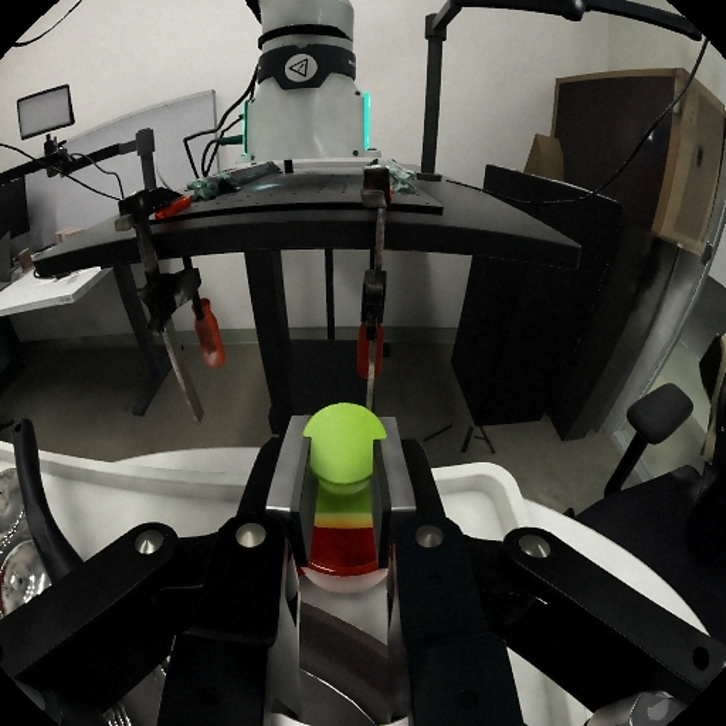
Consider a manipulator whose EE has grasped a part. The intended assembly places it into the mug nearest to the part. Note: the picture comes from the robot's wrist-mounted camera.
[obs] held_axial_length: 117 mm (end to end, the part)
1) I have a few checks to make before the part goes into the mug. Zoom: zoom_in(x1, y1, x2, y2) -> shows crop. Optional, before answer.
zoom_in(110, 200, 550, 640)
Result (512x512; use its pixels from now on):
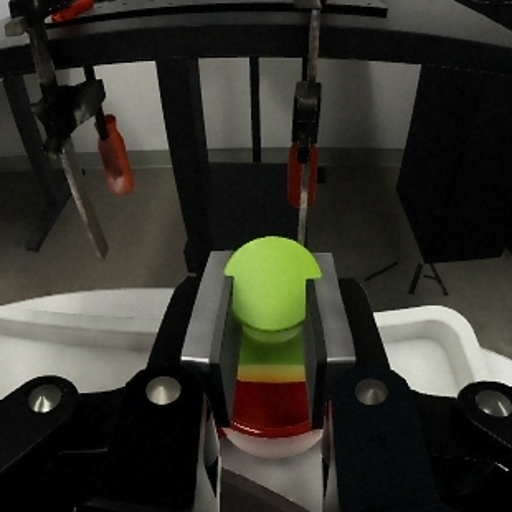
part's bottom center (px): (274, 354)
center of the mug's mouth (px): (273, 352)
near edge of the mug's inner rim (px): (275, 428)
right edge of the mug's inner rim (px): (352, 348)
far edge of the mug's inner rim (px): (271, 290)
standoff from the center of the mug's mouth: 6.2 mm
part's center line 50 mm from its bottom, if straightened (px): (273, 297)
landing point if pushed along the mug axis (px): (274, 360)
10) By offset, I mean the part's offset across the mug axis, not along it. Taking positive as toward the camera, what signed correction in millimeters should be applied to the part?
-4.3 mm
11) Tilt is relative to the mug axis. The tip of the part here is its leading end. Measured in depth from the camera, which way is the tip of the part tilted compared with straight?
Away from the camera
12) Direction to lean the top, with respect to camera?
Away from the camera.
